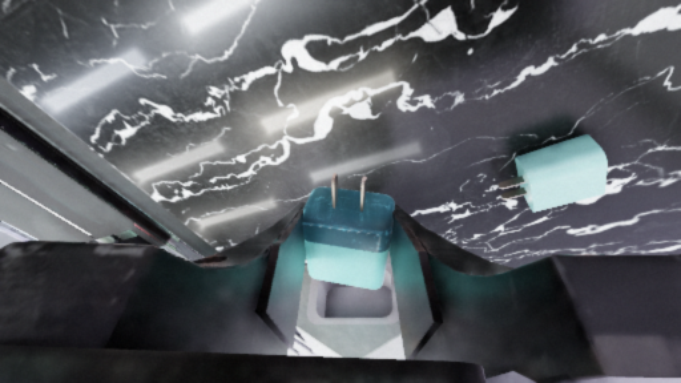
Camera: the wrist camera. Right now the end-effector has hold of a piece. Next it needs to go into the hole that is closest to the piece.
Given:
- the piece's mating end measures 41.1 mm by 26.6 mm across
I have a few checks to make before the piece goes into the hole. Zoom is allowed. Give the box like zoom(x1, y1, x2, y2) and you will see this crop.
zoom(230, 130, 450, 350)
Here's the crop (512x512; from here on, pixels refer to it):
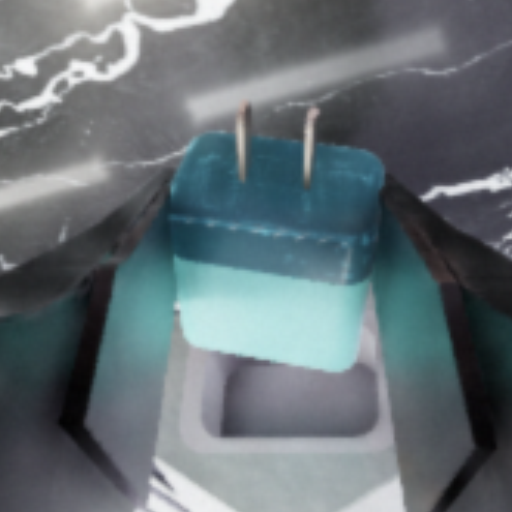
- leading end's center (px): (275, 319)
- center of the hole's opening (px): (288, 377)
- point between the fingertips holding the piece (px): (275, 165)
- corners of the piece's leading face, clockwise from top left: (209, 267), (362, 292), (351, 379), (181, 347)
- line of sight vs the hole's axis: 27 deg
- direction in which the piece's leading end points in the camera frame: [0.01, 0.78, 0.62]
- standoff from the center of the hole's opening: 26 mm
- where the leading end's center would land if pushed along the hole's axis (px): (289, 369)
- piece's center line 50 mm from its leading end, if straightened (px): (236, 181)
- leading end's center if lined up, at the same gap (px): (274, 328)
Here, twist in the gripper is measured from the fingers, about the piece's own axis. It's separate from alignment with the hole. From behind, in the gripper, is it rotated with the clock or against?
with
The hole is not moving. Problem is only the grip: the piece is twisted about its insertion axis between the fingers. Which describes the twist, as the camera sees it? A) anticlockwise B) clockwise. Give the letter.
B
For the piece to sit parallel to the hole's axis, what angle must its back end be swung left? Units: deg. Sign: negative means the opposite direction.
10
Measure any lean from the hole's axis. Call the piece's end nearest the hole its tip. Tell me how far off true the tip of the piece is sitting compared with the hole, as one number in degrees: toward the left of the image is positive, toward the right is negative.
10°
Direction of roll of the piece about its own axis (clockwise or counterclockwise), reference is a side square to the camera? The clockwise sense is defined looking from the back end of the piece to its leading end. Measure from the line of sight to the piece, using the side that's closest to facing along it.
clockwise
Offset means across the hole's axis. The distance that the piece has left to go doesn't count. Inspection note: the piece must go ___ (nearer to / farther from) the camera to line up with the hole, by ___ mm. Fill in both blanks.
Nearer to, 2 mm
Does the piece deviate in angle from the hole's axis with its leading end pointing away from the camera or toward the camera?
toward
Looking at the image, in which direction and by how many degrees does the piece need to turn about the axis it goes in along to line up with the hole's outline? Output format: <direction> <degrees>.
counterclockwise 9
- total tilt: 11 deg
